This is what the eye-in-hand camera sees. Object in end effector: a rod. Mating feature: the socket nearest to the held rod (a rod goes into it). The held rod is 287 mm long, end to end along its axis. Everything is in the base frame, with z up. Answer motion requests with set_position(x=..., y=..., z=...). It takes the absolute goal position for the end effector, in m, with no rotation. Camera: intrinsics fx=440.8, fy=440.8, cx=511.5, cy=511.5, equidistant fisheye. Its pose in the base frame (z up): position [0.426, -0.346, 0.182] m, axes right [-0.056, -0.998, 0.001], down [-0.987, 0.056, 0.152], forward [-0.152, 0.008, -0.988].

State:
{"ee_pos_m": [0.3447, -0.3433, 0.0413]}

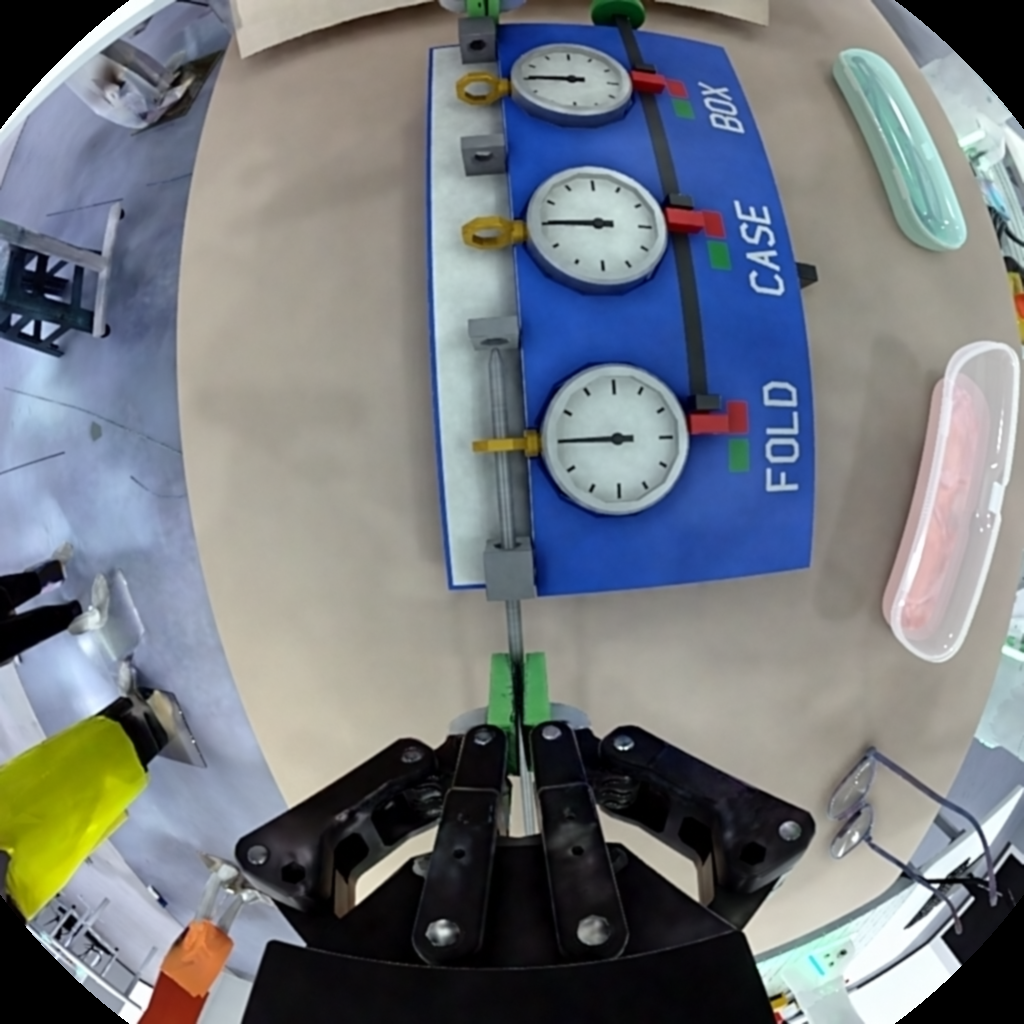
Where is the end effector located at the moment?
[0.3447, -0.3433, 0.0413]
